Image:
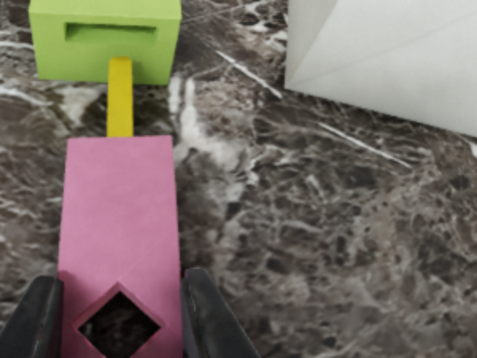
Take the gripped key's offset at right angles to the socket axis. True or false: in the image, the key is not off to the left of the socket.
True
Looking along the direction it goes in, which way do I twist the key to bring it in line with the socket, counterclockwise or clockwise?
Twist it 5° clockwise.
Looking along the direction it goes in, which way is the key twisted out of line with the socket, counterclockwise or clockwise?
It's twisted 5° counterclockwise out of line.
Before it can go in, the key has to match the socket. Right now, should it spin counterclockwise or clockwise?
clockwise
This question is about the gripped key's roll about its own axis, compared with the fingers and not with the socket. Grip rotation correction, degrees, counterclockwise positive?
-2°
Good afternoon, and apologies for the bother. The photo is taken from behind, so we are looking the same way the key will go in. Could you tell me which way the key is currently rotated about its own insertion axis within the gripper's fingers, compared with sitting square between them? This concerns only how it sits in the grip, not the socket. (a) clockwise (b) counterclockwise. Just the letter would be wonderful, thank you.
b
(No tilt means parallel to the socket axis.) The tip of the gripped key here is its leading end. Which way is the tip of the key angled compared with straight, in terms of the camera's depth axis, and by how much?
Away from the camera, 3°
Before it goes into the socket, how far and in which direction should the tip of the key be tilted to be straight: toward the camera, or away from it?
3° toward the camera
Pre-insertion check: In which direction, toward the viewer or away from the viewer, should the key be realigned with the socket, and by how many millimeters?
Toward the viewer, 8.5 mm
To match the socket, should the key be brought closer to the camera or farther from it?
Closer
